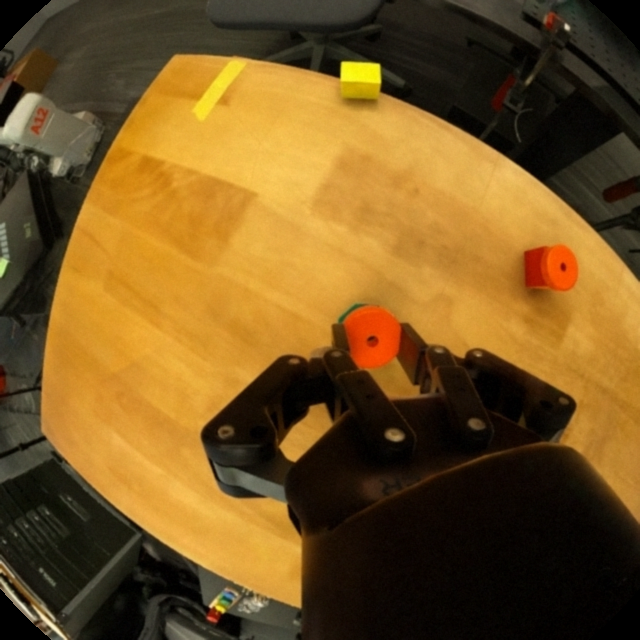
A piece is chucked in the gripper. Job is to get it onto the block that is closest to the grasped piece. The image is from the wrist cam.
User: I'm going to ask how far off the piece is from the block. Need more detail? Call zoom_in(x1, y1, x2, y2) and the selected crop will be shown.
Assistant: zoom_in(310, 280, 410, 380)
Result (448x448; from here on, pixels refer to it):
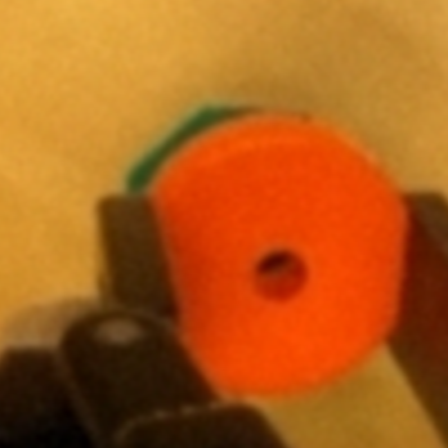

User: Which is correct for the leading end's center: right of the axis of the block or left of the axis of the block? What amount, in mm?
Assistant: Right, 1.8 mm

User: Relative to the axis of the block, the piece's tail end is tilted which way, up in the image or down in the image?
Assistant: Down

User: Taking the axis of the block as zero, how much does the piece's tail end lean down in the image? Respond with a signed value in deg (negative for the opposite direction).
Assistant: 15
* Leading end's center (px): (265, 244)
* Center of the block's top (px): (245, 234)
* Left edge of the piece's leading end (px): (130, 250)
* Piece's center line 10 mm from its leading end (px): (280, 273)
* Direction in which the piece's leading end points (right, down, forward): [-0.03, -0.33, 0.94]

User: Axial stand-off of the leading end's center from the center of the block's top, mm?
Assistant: Unclear from nearly end-on: roughly 7 to 27 mm. A look from the side would settle it.
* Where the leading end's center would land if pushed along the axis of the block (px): (257, 230)
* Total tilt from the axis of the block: 17°
